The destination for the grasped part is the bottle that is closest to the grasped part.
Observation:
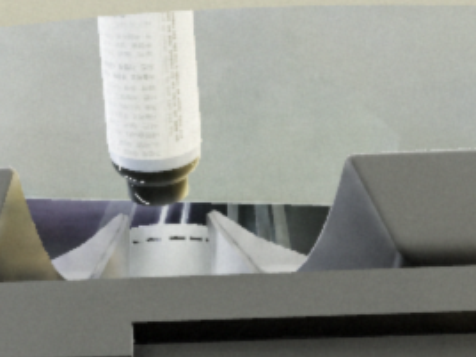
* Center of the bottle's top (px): [158, 190]
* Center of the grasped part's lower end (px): [168, 229]
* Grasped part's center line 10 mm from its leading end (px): [170, 272]
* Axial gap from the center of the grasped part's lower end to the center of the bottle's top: 10.8 mm
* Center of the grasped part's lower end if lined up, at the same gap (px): [161, 230]
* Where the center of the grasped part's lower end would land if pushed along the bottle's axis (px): [165, 190]
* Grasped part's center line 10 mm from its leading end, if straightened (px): [171, 265]
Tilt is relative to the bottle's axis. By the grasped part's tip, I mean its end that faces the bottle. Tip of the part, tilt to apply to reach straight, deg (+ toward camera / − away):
37°
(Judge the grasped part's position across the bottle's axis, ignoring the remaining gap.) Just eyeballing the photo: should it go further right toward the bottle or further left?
It should go further left.
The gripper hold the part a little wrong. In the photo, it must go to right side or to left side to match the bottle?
Left side
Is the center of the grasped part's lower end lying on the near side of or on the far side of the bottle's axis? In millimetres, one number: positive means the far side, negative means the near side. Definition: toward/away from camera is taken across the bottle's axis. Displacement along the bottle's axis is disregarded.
0.2
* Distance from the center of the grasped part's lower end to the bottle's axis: 2.0 mm
